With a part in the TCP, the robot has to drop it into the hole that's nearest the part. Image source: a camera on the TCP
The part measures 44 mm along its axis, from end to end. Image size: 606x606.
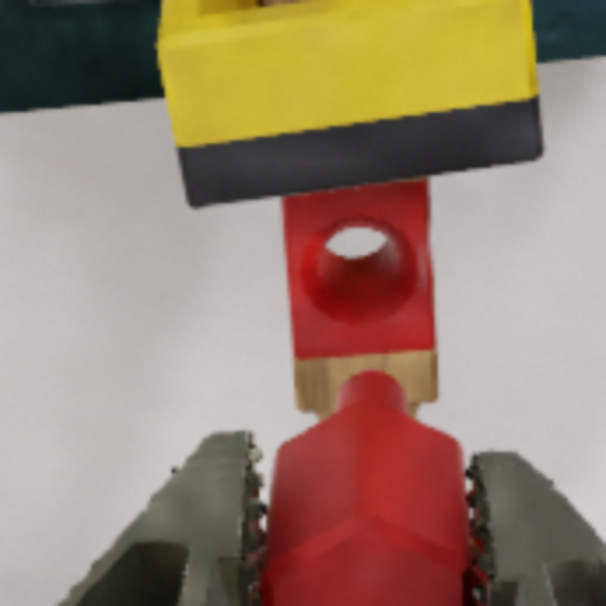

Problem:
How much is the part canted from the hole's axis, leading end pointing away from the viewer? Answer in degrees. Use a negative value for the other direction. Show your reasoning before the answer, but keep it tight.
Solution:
Leading end at (371, 381)
30 mm back along its center line: (370, 534)
If it were straight, that would be at (391, 538)
The difference has a component of 5.8 px toward the viewer
At about 9.98 px/mm, that's 5.8 / 9.98 = 0.6 mm
Its back end leans asin(0.6 / 30) = 1° that way, so its leading end points away from the viewer
Answer: 1
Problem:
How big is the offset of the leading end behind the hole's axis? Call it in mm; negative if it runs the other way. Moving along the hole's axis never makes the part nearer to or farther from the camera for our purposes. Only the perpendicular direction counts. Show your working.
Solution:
Leading end at (371, 381), hole at (359, 271)
Gap along the axis ≈ 19.9 mm
Pushed straight in, it lands at (361, 297)
Its miss has a component of 26.3 px away from the viewer
Scale that way ≈ 8.44 px/mm
Offset = 26.3 / 8.44 = 3.1 mm
Answer: 3.1
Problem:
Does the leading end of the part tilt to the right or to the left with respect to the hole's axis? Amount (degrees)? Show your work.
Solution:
Leading end at (371, 381)
30 mm back along its center line: (370, 534)
If it were straight, that would be at (391, 538)
The difference has a component of 20.5 px to the left
At about 11.63 px/mm, that's 20.5 / 11.63 = 1.8 mm
Its back end leans asin(1.8 / 30) = 3° that way, so its leading end points to the right
Answer: right, 3°
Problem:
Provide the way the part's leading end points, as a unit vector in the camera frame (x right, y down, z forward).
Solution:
[-0.01, -0.41, 0.91]
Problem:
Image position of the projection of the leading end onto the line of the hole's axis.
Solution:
(369, 352)
